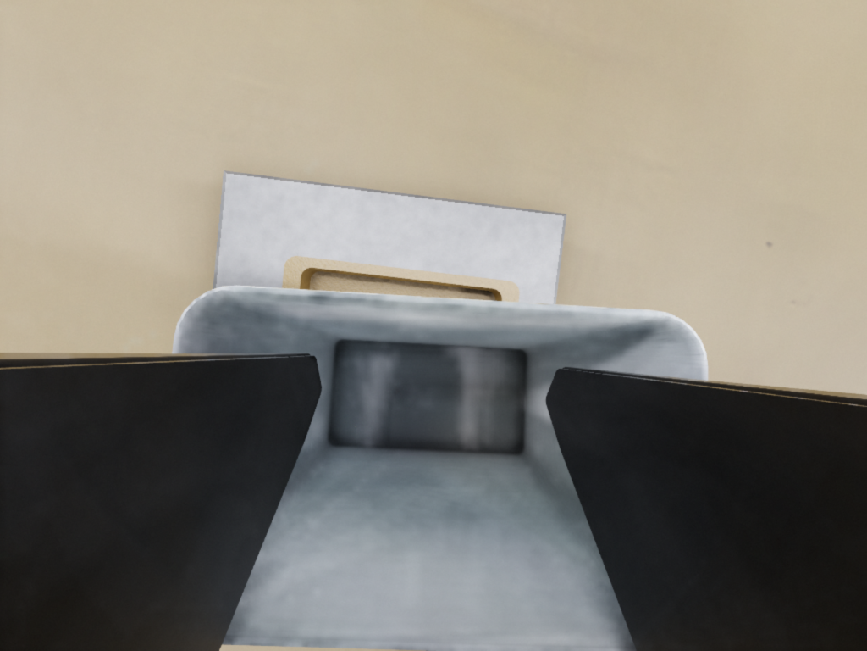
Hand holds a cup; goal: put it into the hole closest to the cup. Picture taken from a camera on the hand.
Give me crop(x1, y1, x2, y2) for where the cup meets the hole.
crop(130, 171, 610, 651)
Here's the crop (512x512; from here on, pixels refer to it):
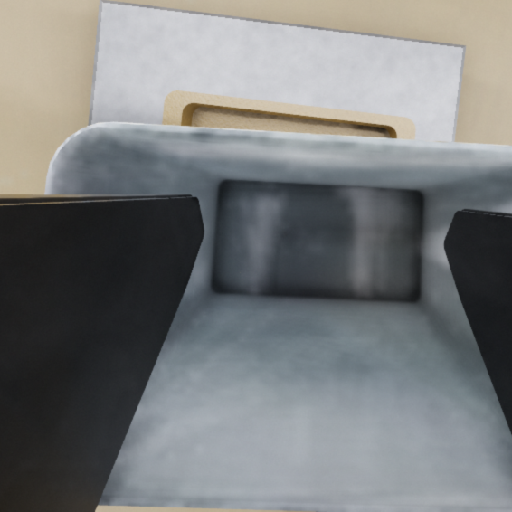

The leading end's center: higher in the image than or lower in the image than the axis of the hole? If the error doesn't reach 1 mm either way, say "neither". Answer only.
Lower

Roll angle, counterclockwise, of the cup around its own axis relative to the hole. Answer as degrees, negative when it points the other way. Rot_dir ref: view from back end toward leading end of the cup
3

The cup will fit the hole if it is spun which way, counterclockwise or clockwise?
clockwise

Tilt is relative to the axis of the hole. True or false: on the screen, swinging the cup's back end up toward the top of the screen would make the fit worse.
True

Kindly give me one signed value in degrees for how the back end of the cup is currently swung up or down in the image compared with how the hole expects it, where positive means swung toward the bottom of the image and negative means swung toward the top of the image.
-6°

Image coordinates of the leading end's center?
(318, 240)

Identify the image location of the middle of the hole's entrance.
(285, 174)

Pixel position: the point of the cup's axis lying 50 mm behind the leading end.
(323, 264)

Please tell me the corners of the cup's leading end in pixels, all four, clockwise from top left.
(219, 179), (422, 190), (418, 301), (210, 292)

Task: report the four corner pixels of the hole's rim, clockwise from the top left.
(183, 101), (398, 126), (384, 245), (171, 223)

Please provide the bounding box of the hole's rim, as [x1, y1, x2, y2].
[171, 101, 398, 245]

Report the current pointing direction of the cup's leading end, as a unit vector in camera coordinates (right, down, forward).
[-0.04, 0.07, 1.00]

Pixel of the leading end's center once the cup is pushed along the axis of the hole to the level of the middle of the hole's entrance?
(318, 238)
